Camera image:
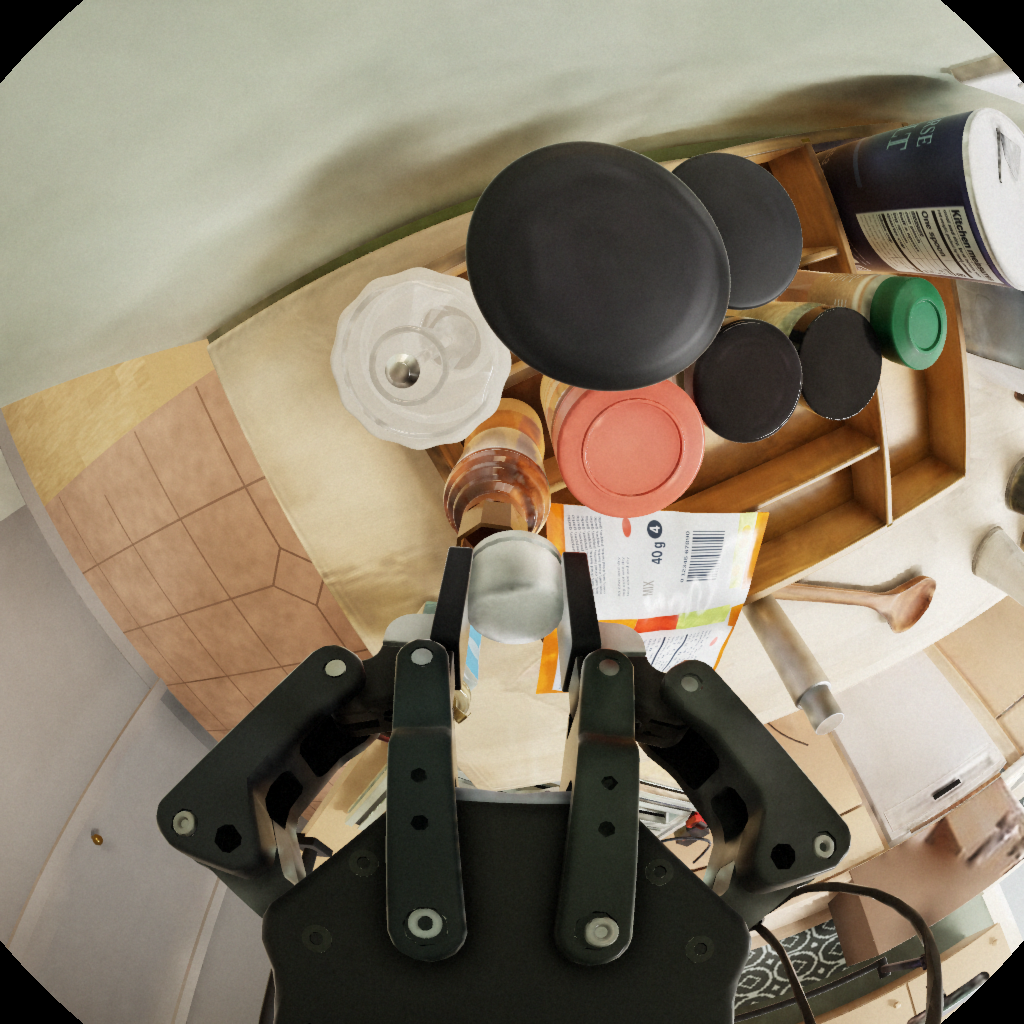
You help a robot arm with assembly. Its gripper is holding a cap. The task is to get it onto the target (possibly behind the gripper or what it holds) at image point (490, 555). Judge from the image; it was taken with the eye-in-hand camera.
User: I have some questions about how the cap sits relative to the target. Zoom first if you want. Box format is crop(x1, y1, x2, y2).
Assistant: crop(430, 470, 620, 660)
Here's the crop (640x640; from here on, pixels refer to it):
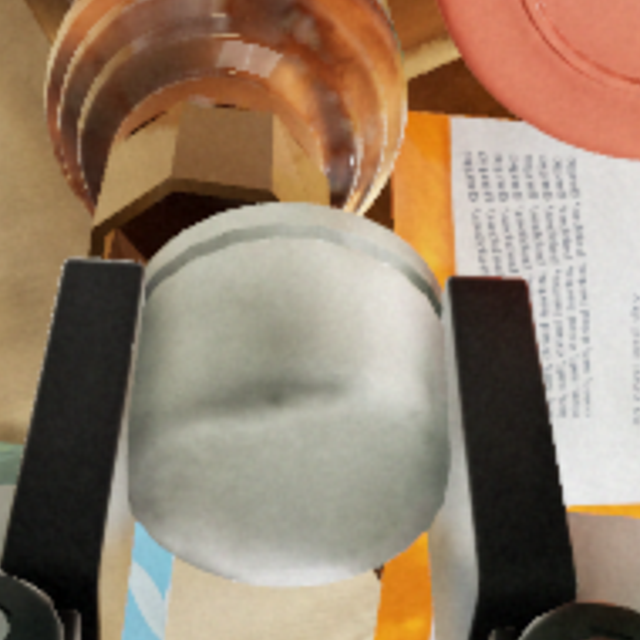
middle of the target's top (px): [205, 287]
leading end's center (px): [287, 330]
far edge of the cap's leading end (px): [278, 444]
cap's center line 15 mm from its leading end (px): [286, 446]
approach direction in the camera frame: [0.01, -0.45, 0.90]
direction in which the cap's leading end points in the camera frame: [0.01, -0.56, 0.83]
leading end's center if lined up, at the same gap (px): [201, 322]
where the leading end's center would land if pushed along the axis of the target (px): [288, 295]
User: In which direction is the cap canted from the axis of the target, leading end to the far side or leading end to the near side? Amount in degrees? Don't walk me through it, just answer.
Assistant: near side, 7°
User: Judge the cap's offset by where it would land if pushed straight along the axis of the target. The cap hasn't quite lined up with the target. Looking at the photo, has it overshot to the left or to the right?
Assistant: It has overshot to the right.
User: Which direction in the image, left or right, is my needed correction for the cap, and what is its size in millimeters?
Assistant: Left, 8 mm
